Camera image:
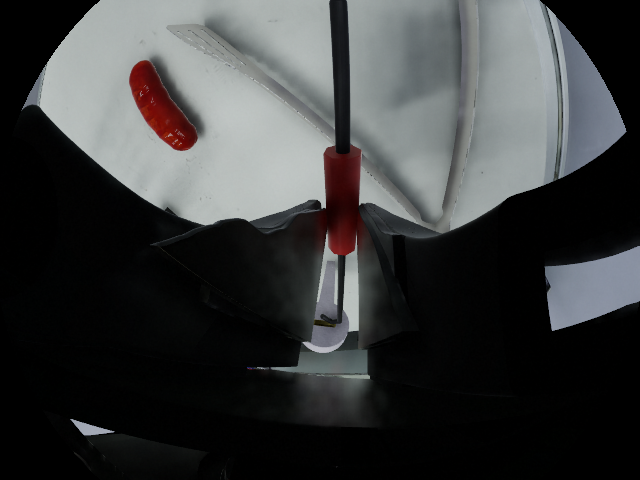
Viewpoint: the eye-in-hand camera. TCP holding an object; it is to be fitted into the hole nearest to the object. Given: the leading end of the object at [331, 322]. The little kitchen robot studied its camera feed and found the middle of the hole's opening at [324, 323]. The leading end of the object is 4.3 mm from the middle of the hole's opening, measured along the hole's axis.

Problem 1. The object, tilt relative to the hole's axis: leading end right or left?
right

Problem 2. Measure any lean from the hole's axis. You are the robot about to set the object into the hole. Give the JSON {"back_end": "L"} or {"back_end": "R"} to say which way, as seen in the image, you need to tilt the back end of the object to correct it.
{"back_end": "R"}

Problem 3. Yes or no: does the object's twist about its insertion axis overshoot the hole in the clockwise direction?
Yes

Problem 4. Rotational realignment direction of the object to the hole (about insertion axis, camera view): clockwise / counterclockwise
counterclockwise
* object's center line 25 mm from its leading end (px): [331, 311]
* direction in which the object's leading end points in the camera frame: [0.06, 0.69, 0.72]
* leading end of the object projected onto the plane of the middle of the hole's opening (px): [331, 324]
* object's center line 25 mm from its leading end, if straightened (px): [334, 312]
